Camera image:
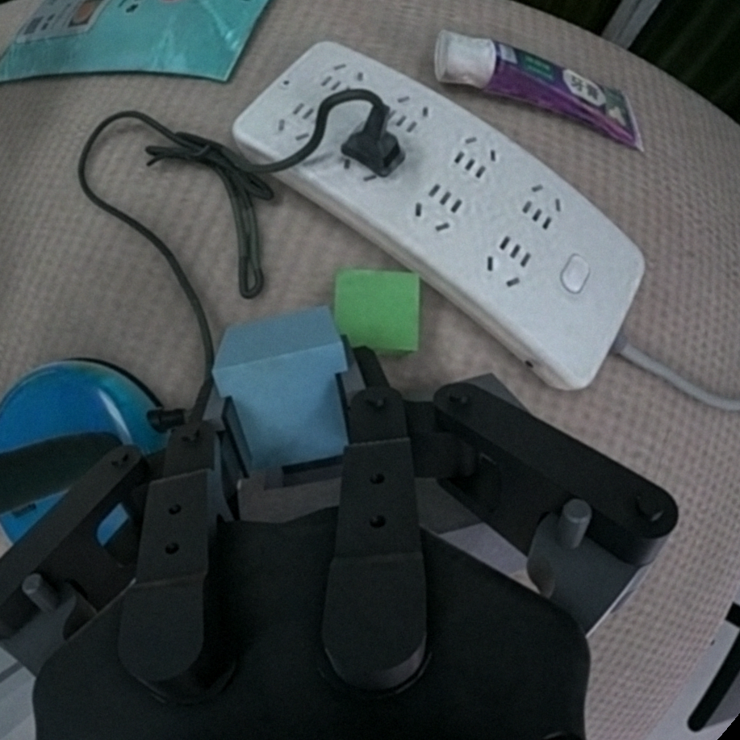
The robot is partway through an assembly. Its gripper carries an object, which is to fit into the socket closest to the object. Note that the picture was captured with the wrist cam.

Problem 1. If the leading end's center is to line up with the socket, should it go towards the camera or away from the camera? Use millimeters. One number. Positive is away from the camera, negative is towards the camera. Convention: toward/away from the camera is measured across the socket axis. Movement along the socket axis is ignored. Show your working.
Leading end at (301, 430), socket at (316, 451)
Gap along the axis ≈ 14.7 mm
Pushed straight in, it lands at (310, 465)
Its miss has a component of 11.8 px towards the camera
Scale that way ≈ 1.56 px/mm
Offset = 11.8 / 1.56 = 7.6 mm
Answer: +7.6
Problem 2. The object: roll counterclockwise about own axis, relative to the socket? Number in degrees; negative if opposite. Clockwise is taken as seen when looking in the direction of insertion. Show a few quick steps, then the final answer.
Across its leading end, its midline runs from (250, 439) to (353, 419)
Matched to the socket, that would run from (250, 438) to (353, 421)
So it's rolled about 2° counterclockwise
Answer: +2
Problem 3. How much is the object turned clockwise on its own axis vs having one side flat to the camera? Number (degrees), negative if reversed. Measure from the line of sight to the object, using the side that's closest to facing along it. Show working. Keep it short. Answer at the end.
Across its leading end, its midline runs from (250, 439) to (353, 419)
Square to the camera, that would run from (250, 442) to (352, 417)
So it's rolled about 5° clockwise
Answer: +5
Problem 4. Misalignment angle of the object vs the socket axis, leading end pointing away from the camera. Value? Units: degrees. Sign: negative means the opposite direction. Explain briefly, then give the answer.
Leading end at (301, 430)
30 mm back along its center line: (281, 350)
If it were straight, that would be at (279, 348)
The difference has a component of 2.2 px towards the camera
At about 1.06 px/mm, that's 2.2 / 1.06 = 2.1 mm
Its tail end leans asin(2.1 / 30) = 4° that way, so its leading end points away from the camera
Answer: +4
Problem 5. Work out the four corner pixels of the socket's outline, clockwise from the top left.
(271, 434), (361, 416), (374, 470), (263, 490)
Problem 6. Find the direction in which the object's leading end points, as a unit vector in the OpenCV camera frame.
[0.23, 0.90, 0.36]
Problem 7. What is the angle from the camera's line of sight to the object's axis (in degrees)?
56 degrees
